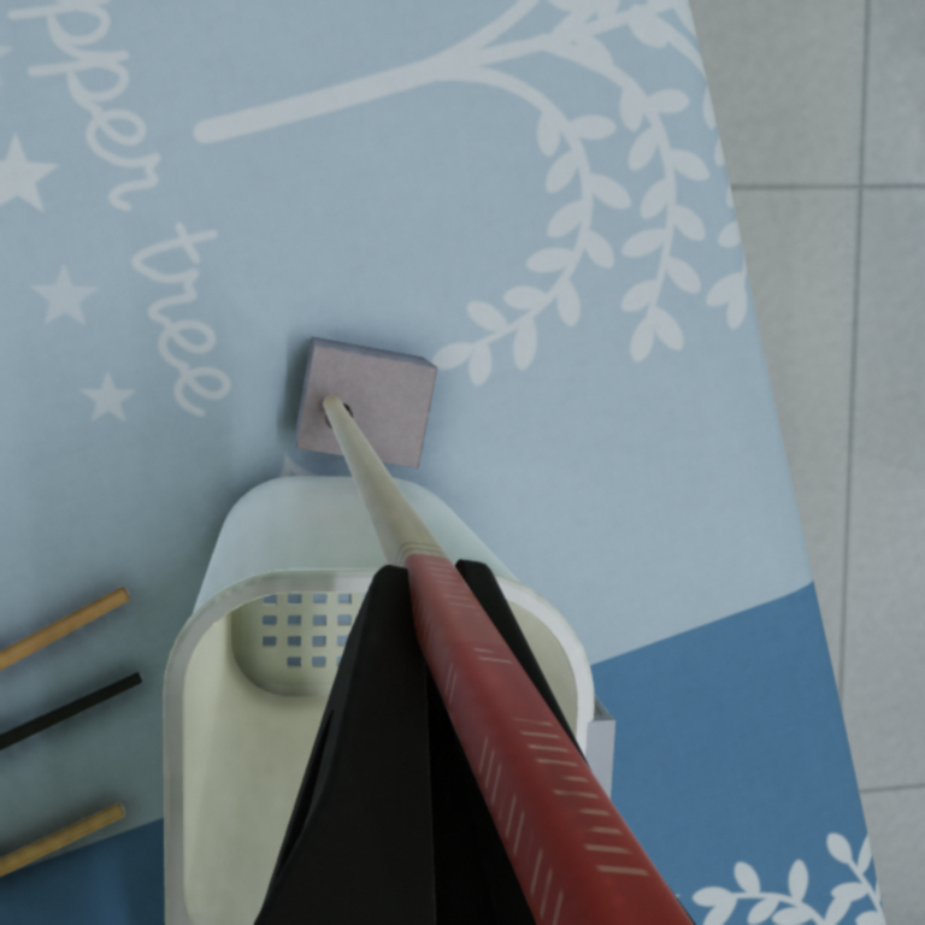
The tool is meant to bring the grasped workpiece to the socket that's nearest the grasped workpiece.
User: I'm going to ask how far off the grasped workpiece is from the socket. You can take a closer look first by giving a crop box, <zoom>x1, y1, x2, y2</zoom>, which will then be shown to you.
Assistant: <zoom>260, 340, 390, 470</zoom>
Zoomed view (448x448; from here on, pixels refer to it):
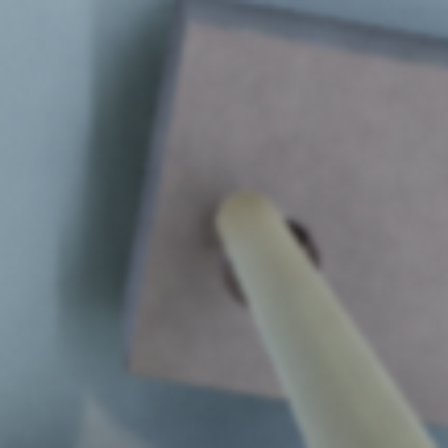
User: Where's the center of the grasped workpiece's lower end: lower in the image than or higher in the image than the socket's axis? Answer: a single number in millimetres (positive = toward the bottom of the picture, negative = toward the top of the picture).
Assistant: -3.5
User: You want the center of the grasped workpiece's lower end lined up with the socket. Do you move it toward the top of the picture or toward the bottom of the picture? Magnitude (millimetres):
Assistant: 3.5 mm down
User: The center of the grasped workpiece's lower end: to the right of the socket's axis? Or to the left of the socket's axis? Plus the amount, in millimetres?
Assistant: 1.6 mm left
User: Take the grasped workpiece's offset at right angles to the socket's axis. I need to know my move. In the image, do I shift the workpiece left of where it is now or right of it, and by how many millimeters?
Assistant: Right of it, 1.6 mm
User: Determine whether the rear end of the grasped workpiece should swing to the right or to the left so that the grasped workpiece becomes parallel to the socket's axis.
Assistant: left
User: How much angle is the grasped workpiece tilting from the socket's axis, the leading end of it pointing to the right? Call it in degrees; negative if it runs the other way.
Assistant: -2
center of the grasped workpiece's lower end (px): (247, 220)
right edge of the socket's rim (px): (319, 264)
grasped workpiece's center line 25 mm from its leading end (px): (273, 269)
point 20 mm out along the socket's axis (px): (283, 306)
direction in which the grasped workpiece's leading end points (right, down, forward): [-0.18, -0.17, 0.97]
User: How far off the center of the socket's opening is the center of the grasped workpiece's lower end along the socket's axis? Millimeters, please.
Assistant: Hard to tell when looking along the axis: about 0 to 9 mm. A side view would settle it.
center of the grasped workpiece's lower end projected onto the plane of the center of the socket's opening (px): (245, 216)
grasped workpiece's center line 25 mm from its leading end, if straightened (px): (261, 268)
